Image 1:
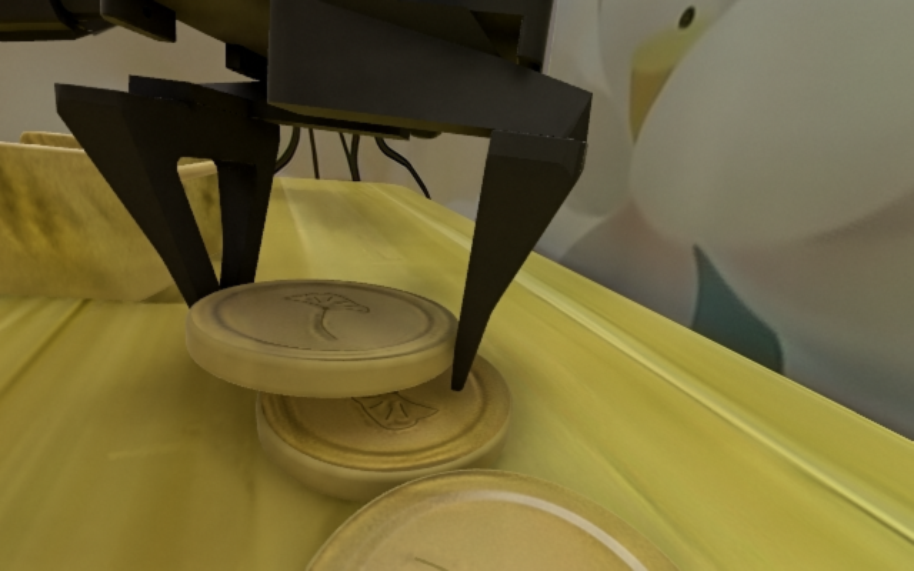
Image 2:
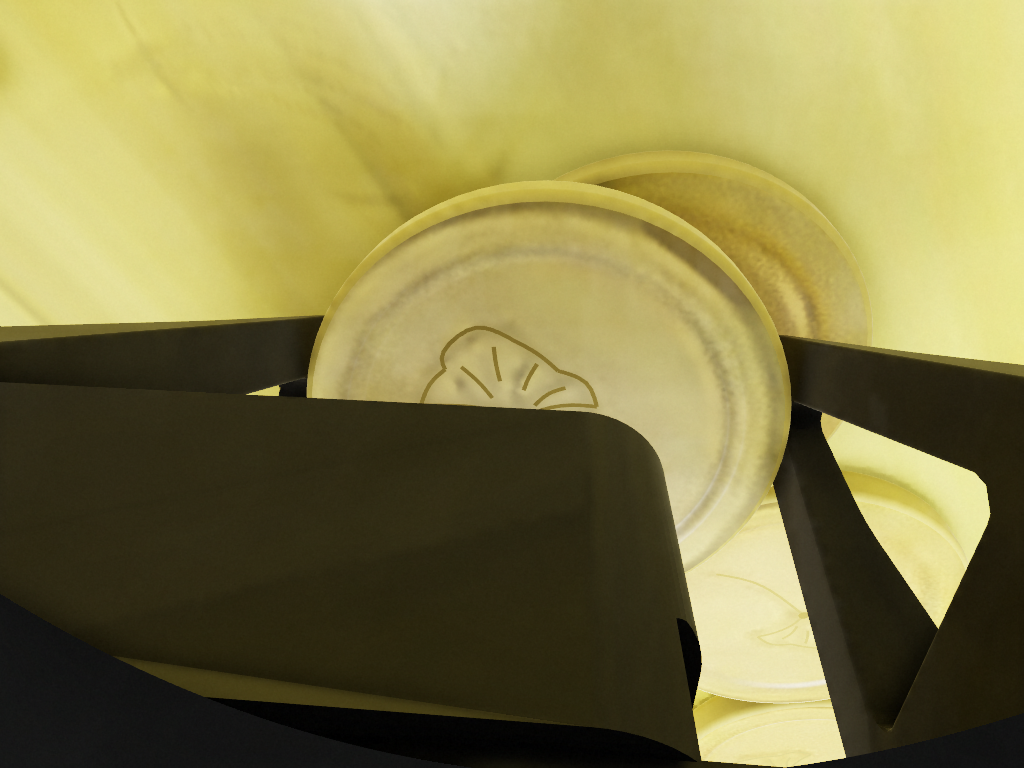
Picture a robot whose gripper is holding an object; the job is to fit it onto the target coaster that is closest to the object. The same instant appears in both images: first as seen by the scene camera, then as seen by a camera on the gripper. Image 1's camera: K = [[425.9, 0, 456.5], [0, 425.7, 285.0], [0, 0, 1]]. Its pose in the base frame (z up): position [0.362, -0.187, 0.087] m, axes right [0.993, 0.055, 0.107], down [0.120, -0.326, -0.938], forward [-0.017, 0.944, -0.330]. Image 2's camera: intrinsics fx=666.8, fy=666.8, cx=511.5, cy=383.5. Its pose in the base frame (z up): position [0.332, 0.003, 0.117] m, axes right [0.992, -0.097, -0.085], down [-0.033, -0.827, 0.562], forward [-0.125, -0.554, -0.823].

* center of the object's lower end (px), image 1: (333, 337)
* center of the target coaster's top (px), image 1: (391, 382)
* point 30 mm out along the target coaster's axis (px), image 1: (397, 296)
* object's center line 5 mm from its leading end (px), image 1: (335, 322)
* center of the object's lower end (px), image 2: (543, 409)
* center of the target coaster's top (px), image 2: (651, 374)
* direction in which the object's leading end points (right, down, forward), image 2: [0.07, -0.47, 0.88]
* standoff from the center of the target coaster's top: 12.8 mm
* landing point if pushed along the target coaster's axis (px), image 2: (547, 369)
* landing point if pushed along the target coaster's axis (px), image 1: (333, 372)

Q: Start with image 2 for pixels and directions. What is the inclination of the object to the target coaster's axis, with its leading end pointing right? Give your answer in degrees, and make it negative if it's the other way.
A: -1

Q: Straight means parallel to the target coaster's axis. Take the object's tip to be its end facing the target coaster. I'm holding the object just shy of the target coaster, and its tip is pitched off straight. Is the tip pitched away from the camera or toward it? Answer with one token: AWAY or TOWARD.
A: AWAY

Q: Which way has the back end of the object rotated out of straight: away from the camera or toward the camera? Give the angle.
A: Toward the camera, 6°

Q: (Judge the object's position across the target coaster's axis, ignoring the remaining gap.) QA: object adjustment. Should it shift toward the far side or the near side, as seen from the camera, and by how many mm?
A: Far side, 2.1 mm

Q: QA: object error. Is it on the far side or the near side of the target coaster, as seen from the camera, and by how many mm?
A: Near side, 2.1 mm
